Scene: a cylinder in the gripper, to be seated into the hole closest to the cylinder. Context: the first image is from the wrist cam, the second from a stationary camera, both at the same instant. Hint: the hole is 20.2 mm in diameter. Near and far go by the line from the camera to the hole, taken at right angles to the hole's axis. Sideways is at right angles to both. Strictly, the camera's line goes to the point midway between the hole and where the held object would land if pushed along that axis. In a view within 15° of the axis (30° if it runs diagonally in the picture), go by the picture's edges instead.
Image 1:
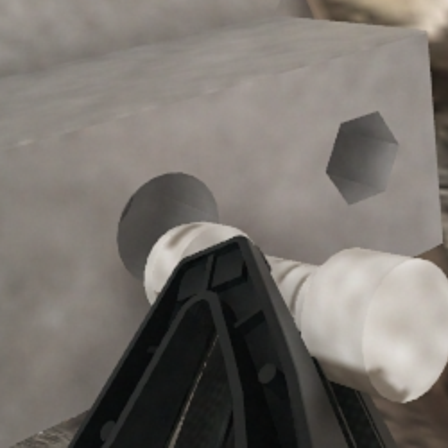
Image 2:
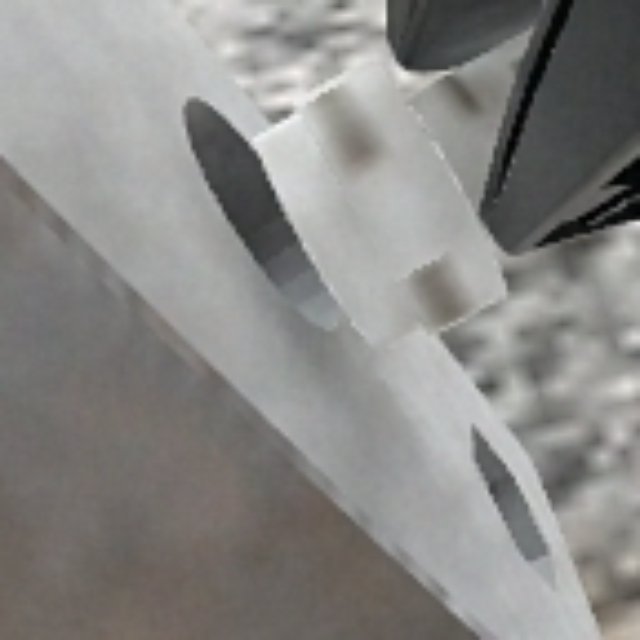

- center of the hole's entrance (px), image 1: x=169, y=229
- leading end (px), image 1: x=184, y=272
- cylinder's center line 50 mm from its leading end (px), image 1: x=400, y=327
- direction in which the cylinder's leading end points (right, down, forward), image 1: [-0.68, -0.03, 0.73]
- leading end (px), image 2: x=310, y=248
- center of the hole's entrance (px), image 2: x=264, y=211
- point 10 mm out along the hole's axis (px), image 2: x=378, y=140
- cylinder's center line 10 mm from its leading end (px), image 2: x=439, y=176
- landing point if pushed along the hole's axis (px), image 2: x=276, y=269
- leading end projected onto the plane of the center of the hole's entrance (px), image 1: x=175, y=267
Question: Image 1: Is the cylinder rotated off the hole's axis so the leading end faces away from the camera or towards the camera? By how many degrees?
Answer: towards, 1°
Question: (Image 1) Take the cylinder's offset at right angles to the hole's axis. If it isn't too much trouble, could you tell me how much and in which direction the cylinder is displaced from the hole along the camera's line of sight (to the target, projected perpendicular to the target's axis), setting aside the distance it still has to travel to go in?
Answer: 5.0 mm away from the camera
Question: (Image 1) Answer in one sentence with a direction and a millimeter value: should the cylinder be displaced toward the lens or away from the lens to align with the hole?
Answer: It should be displaced 5.0 mm toward the lens.
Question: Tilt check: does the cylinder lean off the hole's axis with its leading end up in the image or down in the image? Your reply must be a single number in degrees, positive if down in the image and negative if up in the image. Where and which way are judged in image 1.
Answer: 8
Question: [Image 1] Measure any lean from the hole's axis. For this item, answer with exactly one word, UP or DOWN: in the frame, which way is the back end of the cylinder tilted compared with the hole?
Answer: UP
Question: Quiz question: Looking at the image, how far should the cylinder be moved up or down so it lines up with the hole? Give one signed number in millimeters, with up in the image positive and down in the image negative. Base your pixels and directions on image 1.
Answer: +5.5 mm
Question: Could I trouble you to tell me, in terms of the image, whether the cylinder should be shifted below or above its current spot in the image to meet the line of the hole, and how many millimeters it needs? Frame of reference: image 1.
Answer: Above, 5.5 mm
